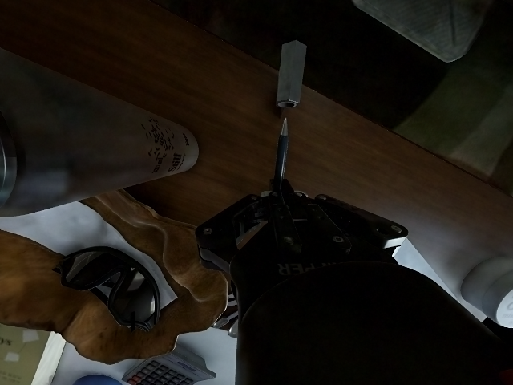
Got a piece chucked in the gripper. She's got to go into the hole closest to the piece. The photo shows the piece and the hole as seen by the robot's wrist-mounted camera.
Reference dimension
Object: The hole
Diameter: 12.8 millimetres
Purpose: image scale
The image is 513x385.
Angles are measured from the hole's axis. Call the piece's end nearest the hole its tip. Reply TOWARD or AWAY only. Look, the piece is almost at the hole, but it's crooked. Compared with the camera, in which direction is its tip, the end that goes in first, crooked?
TOWARD
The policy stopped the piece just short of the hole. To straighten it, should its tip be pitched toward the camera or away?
Its tip should be pitched away from the camera.
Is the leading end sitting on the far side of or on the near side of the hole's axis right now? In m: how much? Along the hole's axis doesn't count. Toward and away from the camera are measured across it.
Unclear from this view: probably between 0.0010 m to the near side and 0.0100 m to the far side. A closer look or another angle would help.
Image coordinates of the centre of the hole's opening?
(287, 104)
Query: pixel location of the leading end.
(285, 117)
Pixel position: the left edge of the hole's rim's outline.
(279, 104)
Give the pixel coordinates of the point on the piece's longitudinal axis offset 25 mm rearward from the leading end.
(282, 145)
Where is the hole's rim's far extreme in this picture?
(286, 107)
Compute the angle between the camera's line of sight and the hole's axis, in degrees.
73
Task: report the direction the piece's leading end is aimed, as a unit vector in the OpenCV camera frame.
[0.03, -0.88, -0.48]
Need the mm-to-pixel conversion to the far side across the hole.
0.4
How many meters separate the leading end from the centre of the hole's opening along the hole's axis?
0.0093 m
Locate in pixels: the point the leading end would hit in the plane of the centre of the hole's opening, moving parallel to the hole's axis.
(286, 105)
